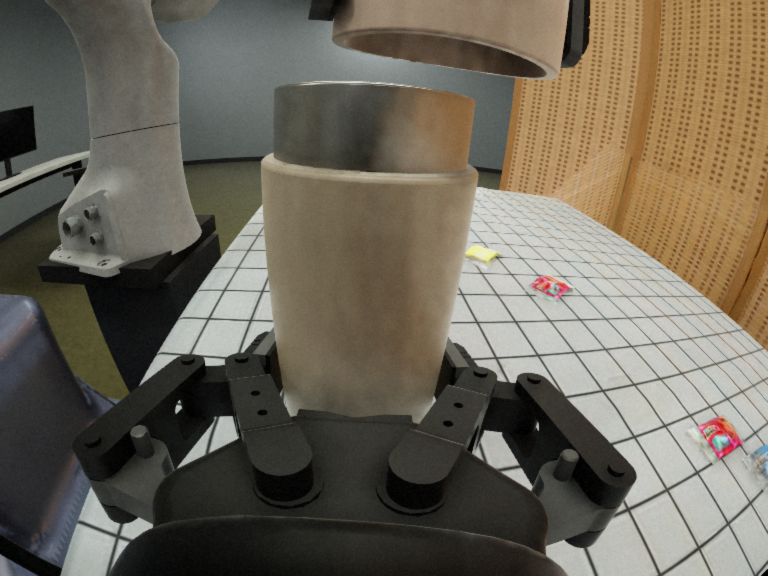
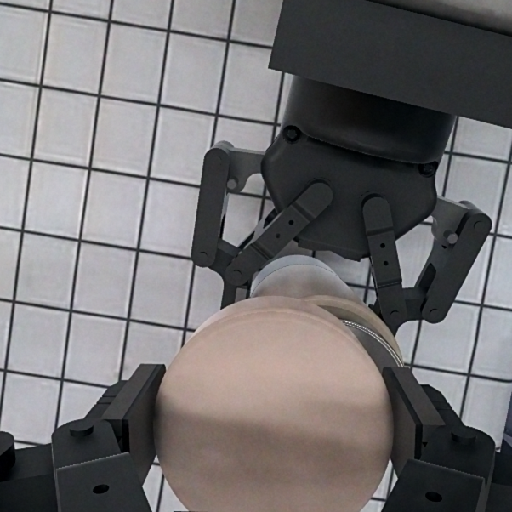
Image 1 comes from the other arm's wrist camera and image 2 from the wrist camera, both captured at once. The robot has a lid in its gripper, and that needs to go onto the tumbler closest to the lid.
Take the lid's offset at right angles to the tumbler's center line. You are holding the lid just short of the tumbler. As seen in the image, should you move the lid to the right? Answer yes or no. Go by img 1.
No
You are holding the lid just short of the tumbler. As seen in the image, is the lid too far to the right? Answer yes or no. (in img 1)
Yes
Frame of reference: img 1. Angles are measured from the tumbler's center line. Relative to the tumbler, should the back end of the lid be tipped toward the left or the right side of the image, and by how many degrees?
Toward the left side, 2 degrees
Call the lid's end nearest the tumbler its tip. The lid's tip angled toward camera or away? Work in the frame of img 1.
away
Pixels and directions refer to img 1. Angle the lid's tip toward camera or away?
toward
